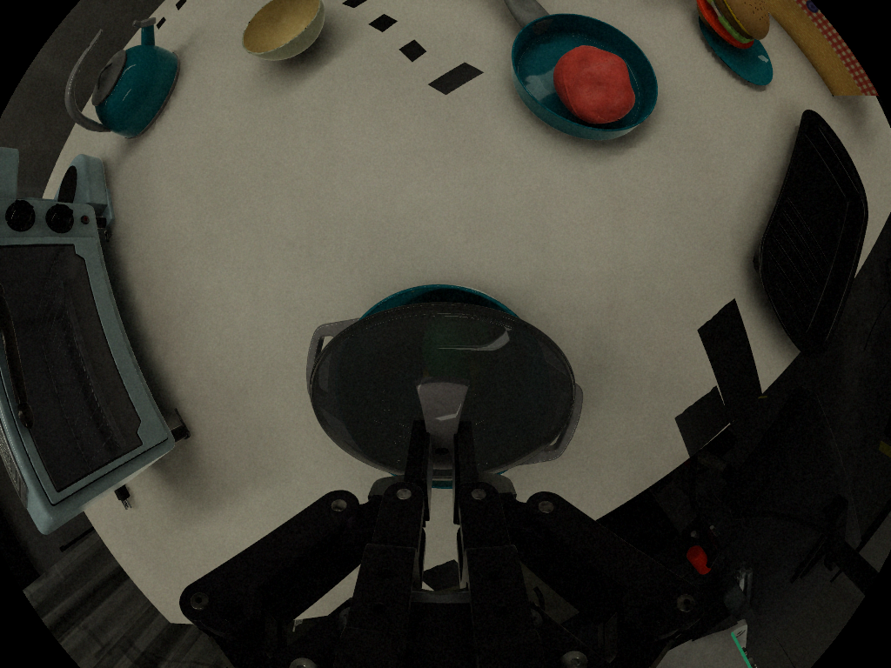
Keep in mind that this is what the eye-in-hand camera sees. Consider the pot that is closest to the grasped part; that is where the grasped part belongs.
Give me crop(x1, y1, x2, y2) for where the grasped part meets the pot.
crop(240, 80, 750, 590)
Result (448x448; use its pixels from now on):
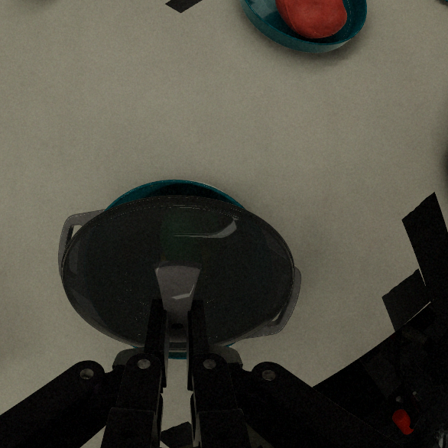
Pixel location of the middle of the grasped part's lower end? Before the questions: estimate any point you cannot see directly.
(177, 292)
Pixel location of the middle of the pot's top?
(174, 279)
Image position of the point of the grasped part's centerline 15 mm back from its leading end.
(177, 318)
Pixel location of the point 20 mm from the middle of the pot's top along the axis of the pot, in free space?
(169, 292)
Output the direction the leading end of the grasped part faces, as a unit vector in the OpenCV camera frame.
[0.00, -0.63, 0.78]
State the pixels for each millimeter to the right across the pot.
1.7
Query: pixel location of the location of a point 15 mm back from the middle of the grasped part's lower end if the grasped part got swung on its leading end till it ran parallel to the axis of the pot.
(173, 304)
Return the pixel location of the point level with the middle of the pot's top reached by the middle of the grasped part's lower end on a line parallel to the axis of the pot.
(183, 273)
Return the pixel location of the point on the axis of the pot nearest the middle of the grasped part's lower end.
(167, 297)
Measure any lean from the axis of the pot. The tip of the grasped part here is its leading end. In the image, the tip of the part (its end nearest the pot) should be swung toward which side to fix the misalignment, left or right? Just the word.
right
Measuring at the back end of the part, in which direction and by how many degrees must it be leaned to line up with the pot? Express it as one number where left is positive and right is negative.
+13°
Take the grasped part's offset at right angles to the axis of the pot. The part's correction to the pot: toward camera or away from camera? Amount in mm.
Away from camera, 4.7 mm.
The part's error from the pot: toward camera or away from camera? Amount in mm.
Toward camera, 4.7 mm.
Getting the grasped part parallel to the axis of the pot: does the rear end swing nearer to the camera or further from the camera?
nearer
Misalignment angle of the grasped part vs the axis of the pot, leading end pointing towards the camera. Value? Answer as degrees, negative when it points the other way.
27
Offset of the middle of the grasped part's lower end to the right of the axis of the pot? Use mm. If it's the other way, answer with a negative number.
3.8
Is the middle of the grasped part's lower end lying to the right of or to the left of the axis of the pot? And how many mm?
right, 3.8 mm
